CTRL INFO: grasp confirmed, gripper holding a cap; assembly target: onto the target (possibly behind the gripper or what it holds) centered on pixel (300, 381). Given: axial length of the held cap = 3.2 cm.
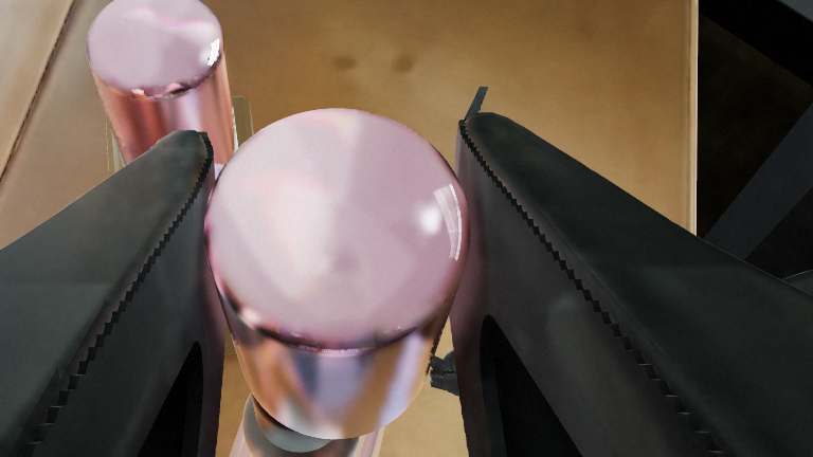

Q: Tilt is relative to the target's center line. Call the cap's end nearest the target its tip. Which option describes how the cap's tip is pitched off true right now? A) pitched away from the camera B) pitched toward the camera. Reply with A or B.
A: A

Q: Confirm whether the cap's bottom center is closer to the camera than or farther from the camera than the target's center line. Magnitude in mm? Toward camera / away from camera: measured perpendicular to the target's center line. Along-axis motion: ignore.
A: closer, 2 mm

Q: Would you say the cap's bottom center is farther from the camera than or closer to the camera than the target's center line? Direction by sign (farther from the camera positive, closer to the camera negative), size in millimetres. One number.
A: -2

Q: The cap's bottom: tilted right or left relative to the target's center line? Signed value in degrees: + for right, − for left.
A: 1
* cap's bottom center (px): (336, 343)
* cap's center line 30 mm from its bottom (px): (338, 218)
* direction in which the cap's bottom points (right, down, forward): [-0.07, 0.41, 0.91]
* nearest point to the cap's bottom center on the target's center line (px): (297, 324)
